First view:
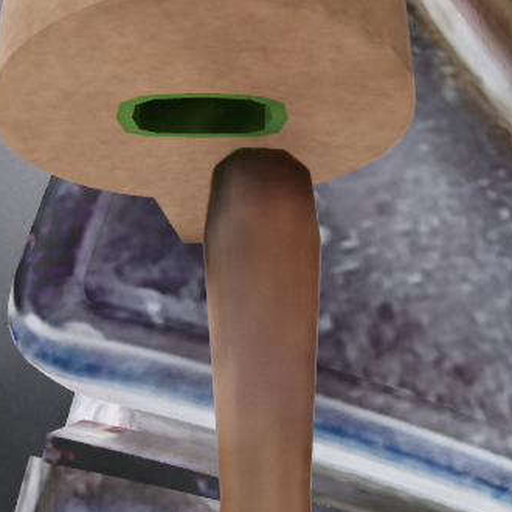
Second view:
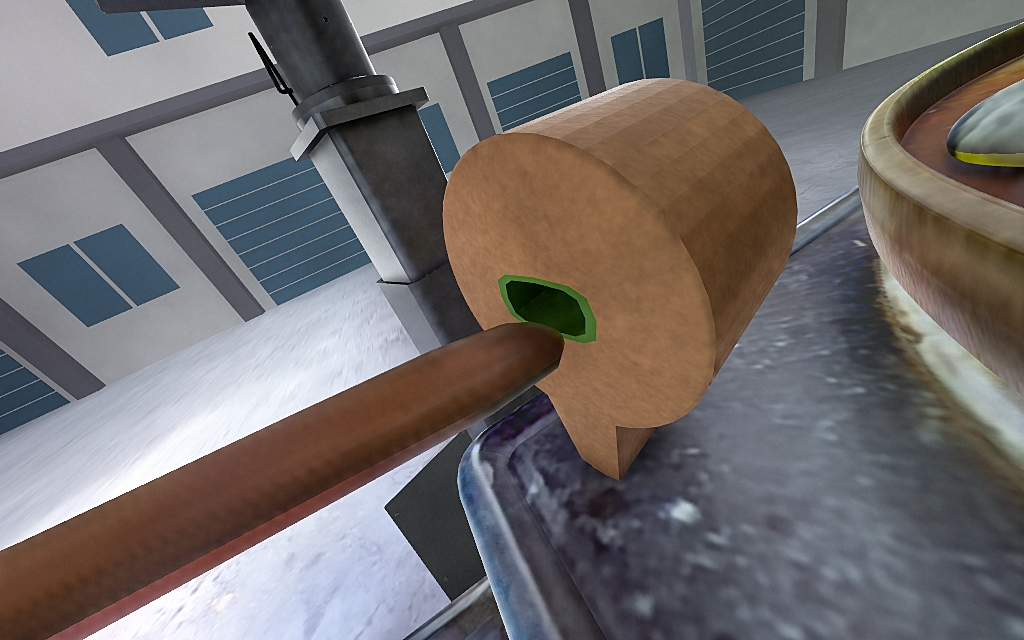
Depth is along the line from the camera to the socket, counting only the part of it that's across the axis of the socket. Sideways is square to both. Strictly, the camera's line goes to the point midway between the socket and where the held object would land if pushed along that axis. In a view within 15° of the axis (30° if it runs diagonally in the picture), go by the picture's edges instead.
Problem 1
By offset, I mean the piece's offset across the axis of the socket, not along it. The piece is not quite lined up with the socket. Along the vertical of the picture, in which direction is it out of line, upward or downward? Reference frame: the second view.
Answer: Downward

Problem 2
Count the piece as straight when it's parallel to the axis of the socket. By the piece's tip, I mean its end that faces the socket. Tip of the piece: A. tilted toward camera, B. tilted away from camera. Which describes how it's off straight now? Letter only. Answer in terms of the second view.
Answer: B

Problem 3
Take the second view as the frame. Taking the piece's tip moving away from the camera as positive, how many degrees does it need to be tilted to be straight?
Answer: -8°

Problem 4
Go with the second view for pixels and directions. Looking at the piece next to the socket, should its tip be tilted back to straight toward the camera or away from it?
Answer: Its tip should be tilted back toward the camera.

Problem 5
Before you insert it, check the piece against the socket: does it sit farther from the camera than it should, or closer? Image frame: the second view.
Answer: Closer

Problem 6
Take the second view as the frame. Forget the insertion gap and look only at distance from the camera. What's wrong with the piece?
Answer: Too close to the camera.

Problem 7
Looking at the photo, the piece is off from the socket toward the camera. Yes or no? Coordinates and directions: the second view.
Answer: Yes

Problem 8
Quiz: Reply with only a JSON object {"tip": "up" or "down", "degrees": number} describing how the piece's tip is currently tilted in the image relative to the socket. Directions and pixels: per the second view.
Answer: {"tip": "down", "degrees": 12}

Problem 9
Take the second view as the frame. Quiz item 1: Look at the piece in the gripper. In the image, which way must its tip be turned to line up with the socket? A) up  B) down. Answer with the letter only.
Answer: A
